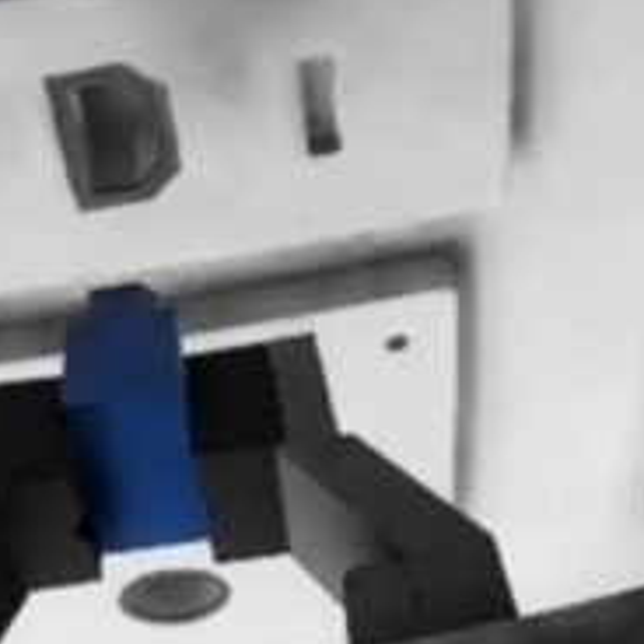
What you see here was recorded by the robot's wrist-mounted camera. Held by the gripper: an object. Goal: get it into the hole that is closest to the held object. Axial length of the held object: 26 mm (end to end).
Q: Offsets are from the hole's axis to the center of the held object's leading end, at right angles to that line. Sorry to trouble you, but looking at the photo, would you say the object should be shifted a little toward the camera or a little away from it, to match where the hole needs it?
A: toward
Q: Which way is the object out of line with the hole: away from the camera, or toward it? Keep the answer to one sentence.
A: It is out of line away from the camera.
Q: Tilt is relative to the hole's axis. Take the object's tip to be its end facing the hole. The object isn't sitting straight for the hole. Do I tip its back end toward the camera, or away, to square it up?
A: Away
